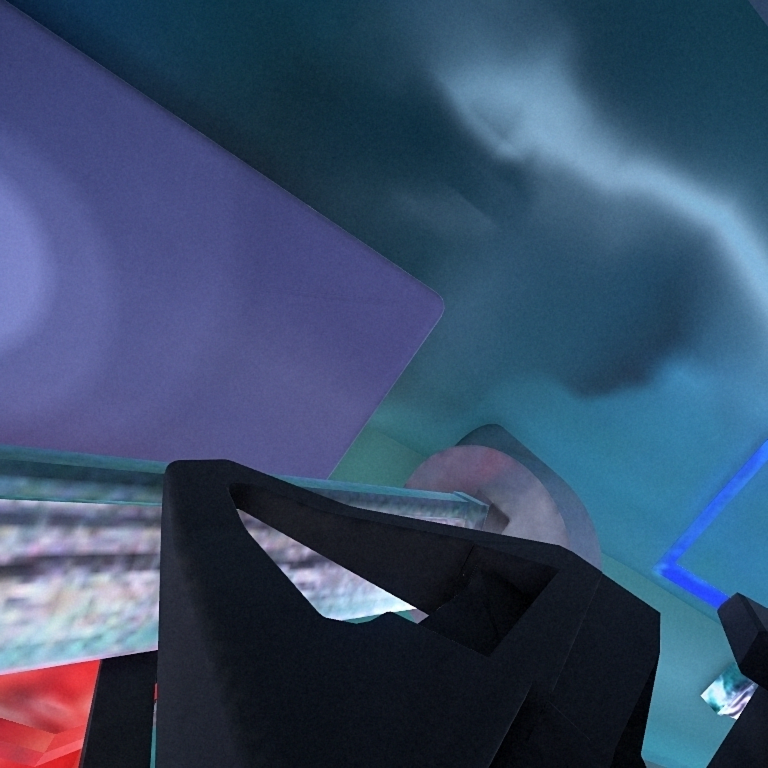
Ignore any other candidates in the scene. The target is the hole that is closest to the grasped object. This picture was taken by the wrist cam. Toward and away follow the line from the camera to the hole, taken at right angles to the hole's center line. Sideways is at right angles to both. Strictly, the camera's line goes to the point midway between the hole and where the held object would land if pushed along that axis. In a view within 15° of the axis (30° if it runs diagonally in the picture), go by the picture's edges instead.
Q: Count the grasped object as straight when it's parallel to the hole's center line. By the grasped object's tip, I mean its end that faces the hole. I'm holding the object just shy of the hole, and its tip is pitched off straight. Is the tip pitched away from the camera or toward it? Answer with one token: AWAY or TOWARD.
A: TOWARD
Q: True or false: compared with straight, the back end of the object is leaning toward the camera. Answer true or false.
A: false
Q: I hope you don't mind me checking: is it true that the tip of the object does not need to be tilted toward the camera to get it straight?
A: Yes
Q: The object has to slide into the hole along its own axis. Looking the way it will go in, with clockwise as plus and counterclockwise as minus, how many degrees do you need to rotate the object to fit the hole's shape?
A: +18.4°
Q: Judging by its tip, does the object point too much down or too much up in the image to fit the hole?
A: down
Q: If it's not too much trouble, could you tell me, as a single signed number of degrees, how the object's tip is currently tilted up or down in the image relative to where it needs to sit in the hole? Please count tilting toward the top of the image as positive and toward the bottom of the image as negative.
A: -2.1°
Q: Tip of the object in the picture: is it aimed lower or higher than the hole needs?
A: lower
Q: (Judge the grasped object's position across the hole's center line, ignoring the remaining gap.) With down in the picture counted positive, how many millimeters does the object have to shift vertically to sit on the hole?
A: -1 mm
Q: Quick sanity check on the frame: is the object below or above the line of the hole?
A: Below
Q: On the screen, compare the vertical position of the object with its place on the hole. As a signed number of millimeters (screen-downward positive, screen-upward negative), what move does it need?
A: -1 mm
